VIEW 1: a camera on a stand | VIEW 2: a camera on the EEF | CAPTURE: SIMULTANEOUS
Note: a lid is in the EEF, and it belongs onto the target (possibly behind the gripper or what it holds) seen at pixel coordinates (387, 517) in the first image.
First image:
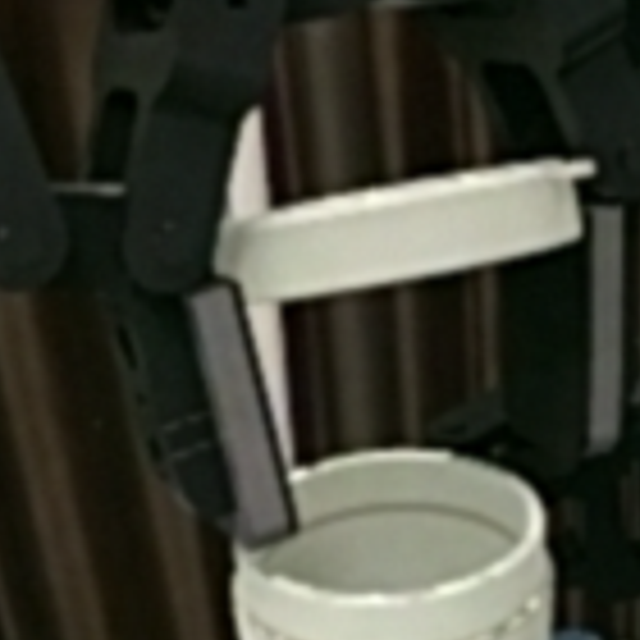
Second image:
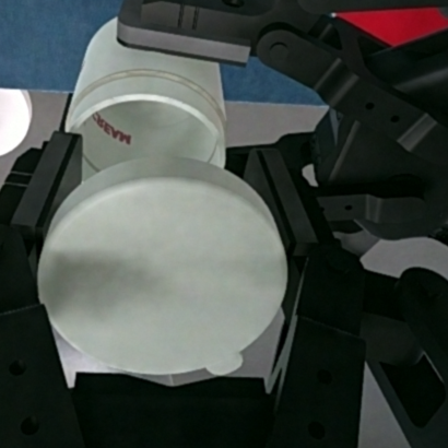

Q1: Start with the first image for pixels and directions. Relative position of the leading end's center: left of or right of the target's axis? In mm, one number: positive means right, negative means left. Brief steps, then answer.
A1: Leading end at (391, 266), target at (387, 517)
Gap along the axis ≈ 36.2 mm
Pushed straight on, it lands at (411, 498)
Its miss has a component of 25.5 px right
Scale that way ≈ 6.78 px/mm
Offset = 25.5 / 6.78 = 3.8 mm
Final answer: 3.8
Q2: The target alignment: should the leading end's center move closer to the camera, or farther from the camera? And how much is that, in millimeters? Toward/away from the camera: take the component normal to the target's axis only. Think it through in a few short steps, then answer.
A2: The first image: leading end at (391, 266), target at (387, 517)
The second image: leading end at (164, 258), target at (145, 160)
Let g be the gap along the axis, d the offset away from the first image's camera, and s the offset to the right in the first image
s ≈ 3.8 mm
In the first image it looks 34.6 mm out along the axis: 0.88 g + 0.47 d = 34.6
In the second image it looks 22.1 mm out along the axis: 0.68 g - 0.65 d + 0.34 s = 22.1
Solving: g = 36.2 mm, d = 5.9 mm
Final answer: 5.9 mm closer
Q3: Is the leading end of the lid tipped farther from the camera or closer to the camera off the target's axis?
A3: Closer
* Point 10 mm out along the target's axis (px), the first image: (382, 456)
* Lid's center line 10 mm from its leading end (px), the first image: (377, 196)
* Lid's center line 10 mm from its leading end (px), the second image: (164, 287)
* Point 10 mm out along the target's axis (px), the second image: (143, 185)
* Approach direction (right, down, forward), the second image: [-0.02, -0.67, 0.74]
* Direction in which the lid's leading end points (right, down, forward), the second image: [-0.07, -0.46, 0.89]
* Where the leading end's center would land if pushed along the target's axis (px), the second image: (167, 153)
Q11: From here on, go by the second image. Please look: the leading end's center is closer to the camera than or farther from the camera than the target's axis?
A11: Closer
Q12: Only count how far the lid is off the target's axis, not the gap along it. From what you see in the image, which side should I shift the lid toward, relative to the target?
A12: The left
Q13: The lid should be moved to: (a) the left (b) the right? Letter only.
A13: a
